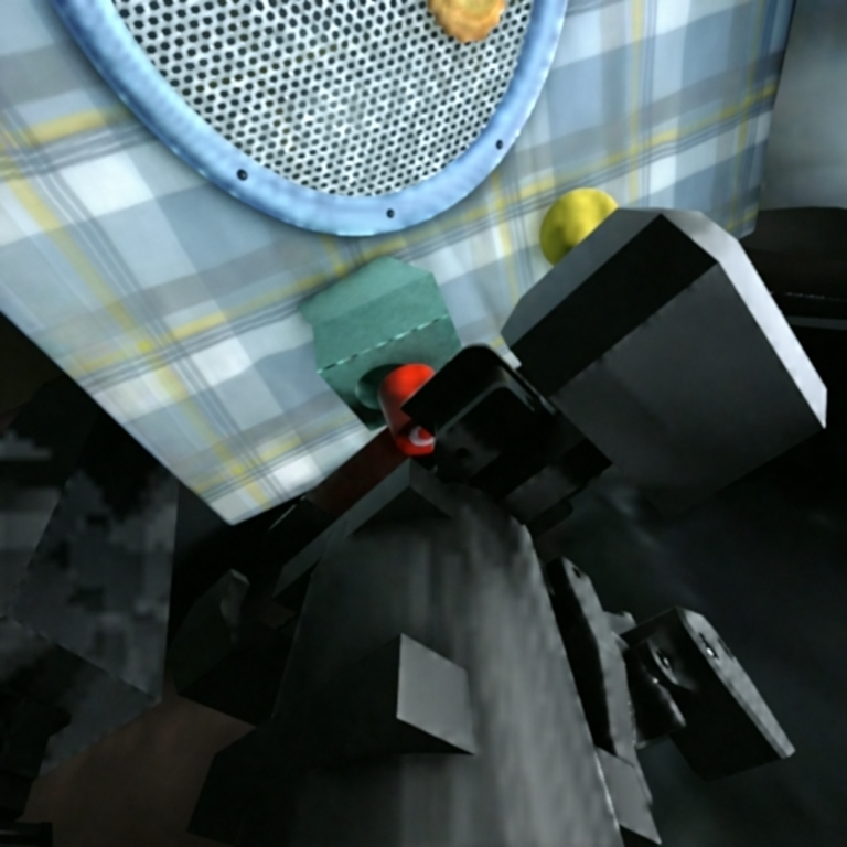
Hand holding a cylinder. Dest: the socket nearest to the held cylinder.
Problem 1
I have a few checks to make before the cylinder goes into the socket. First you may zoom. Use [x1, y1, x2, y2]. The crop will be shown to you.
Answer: [310, 300, 470, 460]
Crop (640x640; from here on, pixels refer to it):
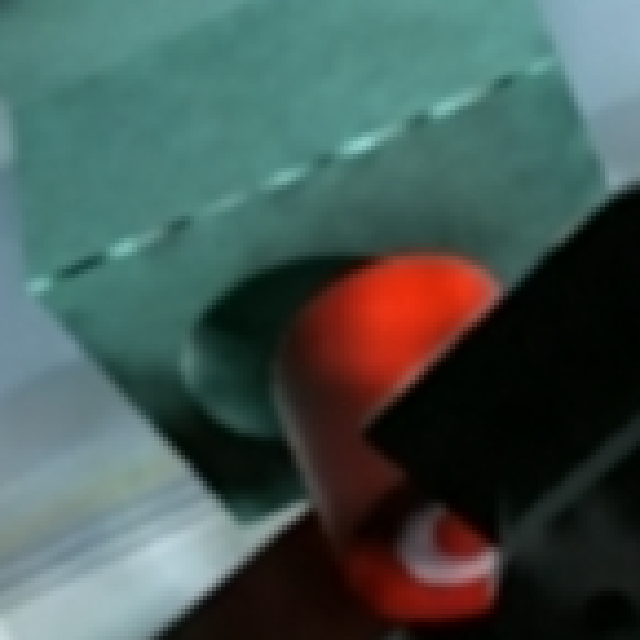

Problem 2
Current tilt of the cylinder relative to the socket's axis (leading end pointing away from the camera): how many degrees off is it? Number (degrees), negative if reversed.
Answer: 2.2

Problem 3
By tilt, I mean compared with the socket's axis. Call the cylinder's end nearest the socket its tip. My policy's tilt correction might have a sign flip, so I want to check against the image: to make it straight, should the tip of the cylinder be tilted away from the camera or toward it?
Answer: The tip should be tilted toward the camera.

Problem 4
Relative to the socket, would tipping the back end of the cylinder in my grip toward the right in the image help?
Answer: No

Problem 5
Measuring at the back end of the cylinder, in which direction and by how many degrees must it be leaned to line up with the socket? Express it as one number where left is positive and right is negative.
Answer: +7.5°

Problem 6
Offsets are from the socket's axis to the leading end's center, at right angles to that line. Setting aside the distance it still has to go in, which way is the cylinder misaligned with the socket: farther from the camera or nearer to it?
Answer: Nearer

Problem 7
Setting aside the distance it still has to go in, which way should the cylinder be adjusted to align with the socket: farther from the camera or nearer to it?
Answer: Farther
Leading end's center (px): (391, 353)
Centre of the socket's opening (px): (317, 352)
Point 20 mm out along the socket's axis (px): (347, 480)
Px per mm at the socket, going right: 8.3
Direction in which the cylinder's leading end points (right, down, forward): [-0.34, -0.72, 0.60]
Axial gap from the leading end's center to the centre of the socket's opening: 6.0 mm
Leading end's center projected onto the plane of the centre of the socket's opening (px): (381, 316)
